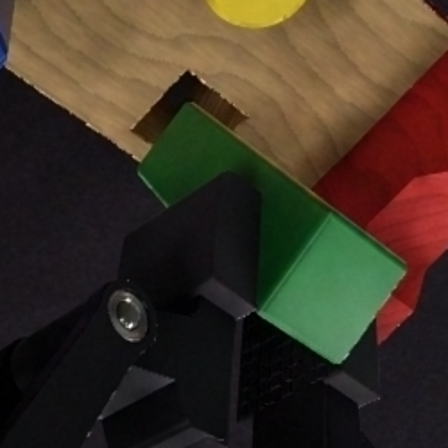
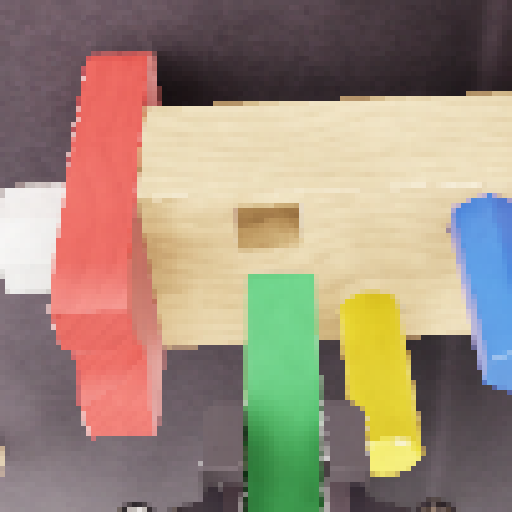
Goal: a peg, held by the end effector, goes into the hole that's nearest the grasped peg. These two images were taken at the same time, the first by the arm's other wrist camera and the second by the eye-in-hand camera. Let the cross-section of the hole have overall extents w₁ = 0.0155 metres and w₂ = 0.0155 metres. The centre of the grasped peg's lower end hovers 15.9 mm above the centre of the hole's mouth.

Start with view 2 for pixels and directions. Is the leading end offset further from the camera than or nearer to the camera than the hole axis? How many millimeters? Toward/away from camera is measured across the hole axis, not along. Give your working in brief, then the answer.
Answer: View 2: leading end at [281, 284], hole at [268, 228]
View 1: leading end at [192, 156], hole at [190, 123]
Let g be the gap along the axis, d the offset away from view 2's camera, and s the offset to the right in view 2
s ≈ 2.4 mm
In view 2 it looks 12.2 mm out along the axis: 0.76 g + 0.65 d = 12.2
In view 1 it looks 5.5 mm out along the axis: 0.47 g - 0.51 d - 0.72 s = 5.5
Solving: g = 15.8 mm, d = 0.3 mm
Final answer: 0.3 mm further
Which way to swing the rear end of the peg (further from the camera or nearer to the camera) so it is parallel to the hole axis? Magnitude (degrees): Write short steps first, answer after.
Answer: If it were straight, the peg would be seen about 53° from end-on
It's seen about 68° from end-on
Its rear end leans 68 - 53 = 15° further from the camera, so its leading end points nearer to the camera
Final answer: 15° nearer
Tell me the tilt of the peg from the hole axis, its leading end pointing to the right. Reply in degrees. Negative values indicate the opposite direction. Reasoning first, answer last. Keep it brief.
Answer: Leading end at [281, 284]
30 mm back along its center line: [283, 423]
If it were straight, that would be at [287, 406]
The difference has a component of 4.6 px to the left
At about 5.02 px/mm, that's 4.6 / 5.02 = 0.9 mm
Its rear end leans asin(0.9 / 30) = 2° that way, so its leading end points to the right
Final answer: +2
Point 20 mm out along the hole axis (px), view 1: [204, 177]
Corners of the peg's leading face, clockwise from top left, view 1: [186, 97], [249, 144], [197, 214], [132, 169]
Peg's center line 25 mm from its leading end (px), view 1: [246, 206]
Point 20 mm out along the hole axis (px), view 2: [271, 298]
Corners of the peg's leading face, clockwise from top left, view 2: [245, 271], [316, 270], [315, 295], [248, 297]
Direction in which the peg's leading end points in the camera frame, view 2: [-0.02, -0.86, 0.51]
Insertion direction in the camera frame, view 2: [-0.04, -0.69, 0.72]
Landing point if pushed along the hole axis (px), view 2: [279, 228]
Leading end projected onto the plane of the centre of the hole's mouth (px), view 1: [181, 115]
